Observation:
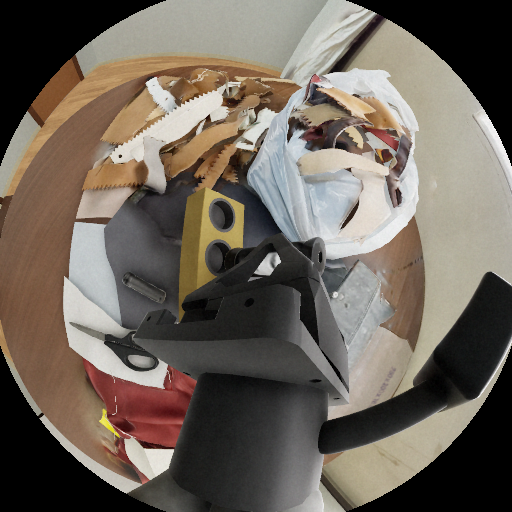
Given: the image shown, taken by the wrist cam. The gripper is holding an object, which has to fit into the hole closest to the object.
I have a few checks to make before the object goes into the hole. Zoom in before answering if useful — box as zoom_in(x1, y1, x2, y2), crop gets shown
zoom_in(160, 180, 370, 390)
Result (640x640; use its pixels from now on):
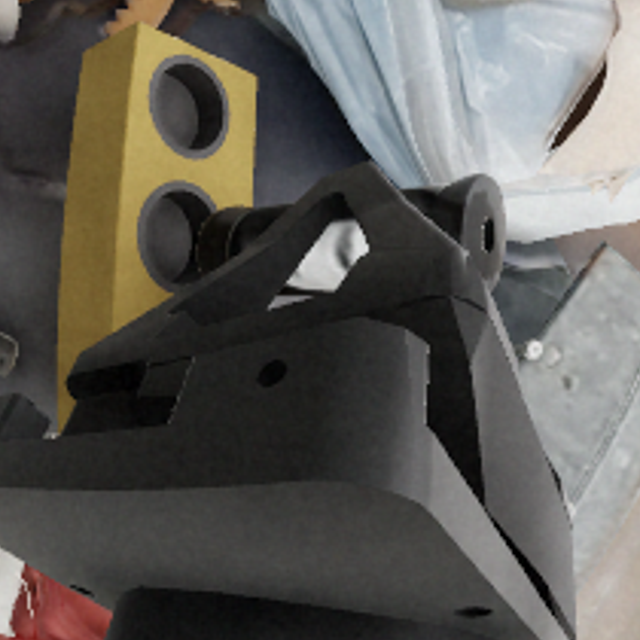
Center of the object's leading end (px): (230, 253)
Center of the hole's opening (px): (183, 236)
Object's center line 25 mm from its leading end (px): (292, 249)
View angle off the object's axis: 42°
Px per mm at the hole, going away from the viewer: 2.3
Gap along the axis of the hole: 21.4 mm
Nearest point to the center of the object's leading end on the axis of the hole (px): (230, 232)
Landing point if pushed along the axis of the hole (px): (184, 256)

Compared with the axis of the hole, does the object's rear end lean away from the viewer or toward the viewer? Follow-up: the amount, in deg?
4° toward

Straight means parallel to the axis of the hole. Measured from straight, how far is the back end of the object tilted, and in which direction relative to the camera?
4°, toward the camera

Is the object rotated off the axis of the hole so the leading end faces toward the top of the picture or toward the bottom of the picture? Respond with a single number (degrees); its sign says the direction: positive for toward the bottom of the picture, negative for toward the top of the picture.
0
